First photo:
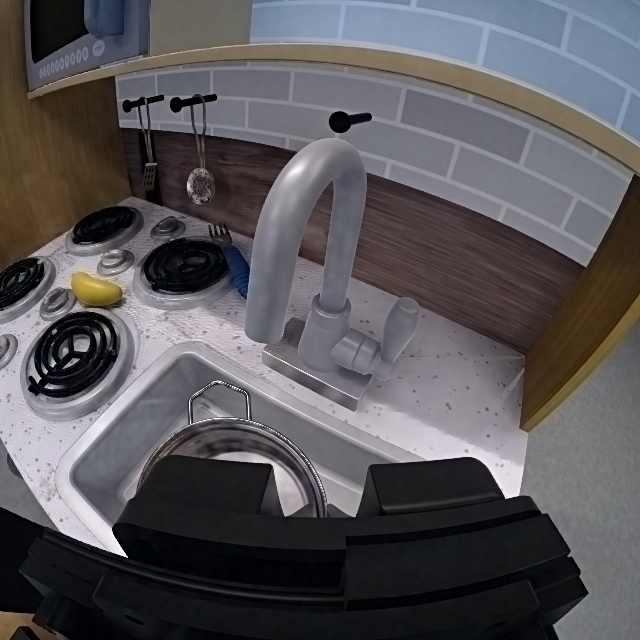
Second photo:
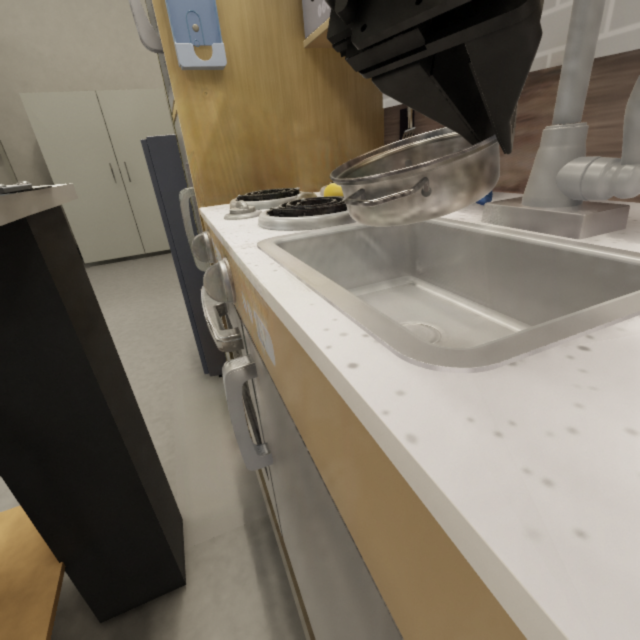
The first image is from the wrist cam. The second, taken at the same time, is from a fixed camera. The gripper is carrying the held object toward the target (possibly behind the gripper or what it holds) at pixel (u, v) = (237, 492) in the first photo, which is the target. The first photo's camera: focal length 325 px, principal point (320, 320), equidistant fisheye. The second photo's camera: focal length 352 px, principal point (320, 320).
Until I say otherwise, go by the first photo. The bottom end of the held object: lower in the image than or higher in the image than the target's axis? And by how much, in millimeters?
21.7 mm lower

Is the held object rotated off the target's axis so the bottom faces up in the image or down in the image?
Up

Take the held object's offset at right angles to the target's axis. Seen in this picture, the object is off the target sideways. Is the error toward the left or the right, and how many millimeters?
Toward the right, 7.5 mm

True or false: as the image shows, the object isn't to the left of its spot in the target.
True

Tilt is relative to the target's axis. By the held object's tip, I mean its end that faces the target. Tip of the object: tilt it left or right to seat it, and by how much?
Left by 6°

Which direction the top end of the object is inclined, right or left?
It is inclined to the left.
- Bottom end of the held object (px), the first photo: (238, 512)
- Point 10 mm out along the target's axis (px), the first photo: (235, 488)
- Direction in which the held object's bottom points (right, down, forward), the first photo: [0.01, 0.55, 0.84]
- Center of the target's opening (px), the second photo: (421, 250)
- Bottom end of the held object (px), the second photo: (420, 201)
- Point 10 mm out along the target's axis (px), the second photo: (422, 236)
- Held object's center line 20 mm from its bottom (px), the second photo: (415, 168)
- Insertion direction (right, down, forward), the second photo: [0.09, 0.90, 0.43]
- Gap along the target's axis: 37.3 mm
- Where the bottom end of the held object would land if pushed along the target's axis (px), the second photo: (418, 260)
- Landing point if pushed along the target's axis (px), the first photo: (245, 523)

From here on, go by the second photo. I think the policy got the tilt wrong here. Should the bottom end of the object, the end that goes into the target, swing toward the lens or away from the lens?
toward

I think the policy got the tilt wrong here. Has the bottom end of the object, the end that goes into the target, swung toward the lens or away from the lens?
away
